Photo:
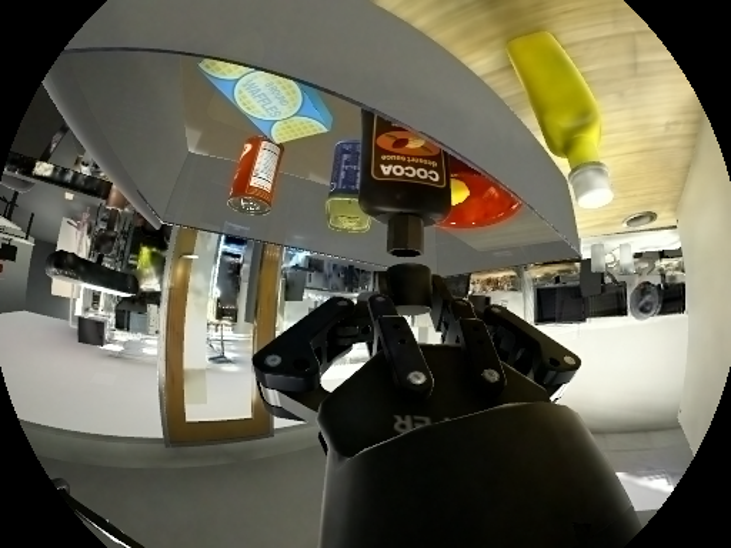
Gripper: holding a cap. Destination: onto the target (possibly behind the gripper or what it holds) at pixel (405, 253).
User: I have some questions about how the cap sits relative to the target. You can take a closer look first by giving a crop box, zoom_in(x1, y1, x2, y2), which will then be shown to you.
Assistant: zoom_in(320, 180, 470, 330)
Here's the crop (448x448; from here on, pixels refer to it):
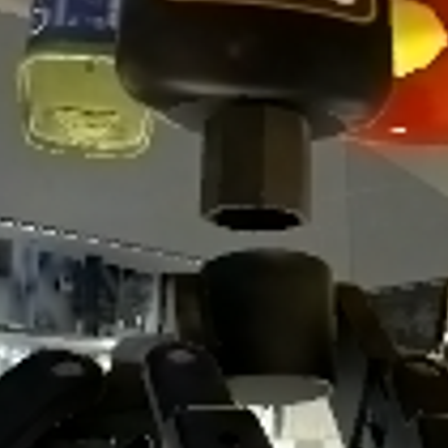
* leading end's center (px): [264, 275]
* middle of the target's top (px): [255, 220]
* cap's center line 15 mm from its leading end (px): [265, 340]
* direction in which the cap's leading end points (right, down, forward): [0.06, -0.93, 0.36]
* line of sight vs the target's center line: 75 degrees
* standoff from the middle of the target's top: 13.1 mm
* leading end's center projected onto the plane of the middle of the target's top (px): [266, 217]
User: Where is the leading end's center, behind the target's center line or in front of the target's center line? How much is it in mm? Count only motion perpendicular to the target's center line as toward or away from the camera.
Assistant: Hard to tell from this view: somewhere between 10.0 mm in front and 6.0 mm behind. A closer look or another angle would help.
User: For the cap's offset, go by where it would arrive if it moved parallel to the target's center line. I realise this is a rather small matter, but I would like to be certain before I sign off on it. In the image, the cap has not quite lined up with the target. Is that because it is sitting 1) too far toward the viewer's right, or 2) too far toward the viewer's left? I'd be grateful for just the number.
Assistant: 1
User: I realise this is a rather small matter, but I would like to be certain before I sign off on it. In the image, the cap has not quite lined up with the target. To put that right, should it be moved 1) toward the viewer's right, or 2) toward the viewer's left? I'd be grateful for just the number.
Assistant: 2
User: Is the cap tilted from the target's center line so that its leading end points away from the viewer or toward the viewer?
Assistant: away
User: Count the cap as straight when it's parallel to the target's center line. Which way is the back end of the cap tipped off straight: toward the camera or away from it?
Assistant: The back end is tipped toward the camera.
